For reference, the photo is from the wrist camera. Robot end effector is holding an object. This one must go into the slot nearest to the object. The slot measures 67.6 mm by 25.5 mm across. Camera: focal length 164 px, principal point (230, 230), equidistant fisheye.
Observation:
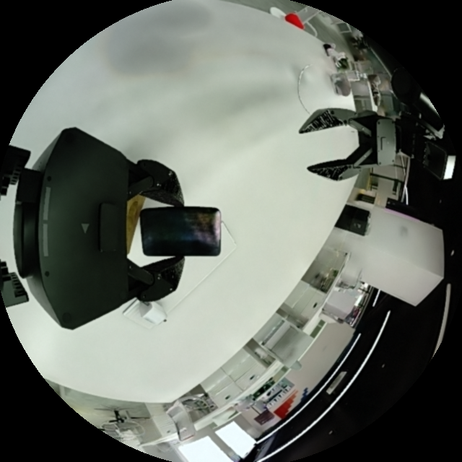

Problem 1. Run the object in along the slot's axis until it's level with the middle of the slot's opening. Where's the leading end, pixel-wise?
(131, 227)

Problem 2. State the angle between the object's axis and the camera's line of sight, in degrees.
66

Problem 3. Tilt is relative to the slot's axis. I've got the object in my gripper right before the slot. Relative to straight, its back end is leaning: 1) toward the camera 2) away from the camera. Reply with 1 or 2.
1

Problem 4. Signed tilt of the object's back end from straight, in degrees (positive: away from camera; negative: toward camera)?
-12°

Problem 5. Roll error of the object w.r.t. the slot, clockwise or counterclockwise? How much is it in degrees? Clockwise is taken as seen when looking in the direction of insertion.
2° counterclockwise

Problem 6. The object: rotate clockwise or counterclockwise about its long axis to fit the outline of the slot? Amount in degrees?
2° clockwise

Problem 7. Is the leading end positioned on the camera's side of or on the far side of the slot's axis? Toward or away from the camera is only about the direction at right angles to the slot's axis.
far side

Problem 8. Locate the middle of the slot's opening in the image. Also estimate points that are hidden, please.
(127, 227)

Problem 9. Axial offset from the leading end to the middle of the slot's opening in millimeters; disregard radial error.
15.3 mm

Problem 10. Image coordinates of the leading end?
(141, 231)

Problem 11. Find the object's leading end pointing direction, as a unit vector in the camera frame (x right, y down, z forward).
[-0.99, 0.00, -0.13]

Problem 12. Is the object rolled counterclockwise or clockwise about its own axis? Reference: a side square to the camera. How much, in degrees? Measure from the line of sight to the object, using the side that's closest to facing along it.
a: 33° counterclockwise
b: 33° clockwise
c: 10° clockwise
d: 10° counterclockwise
d

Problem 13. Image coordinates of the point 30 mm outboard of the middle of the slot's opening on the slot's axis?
(149, 236)
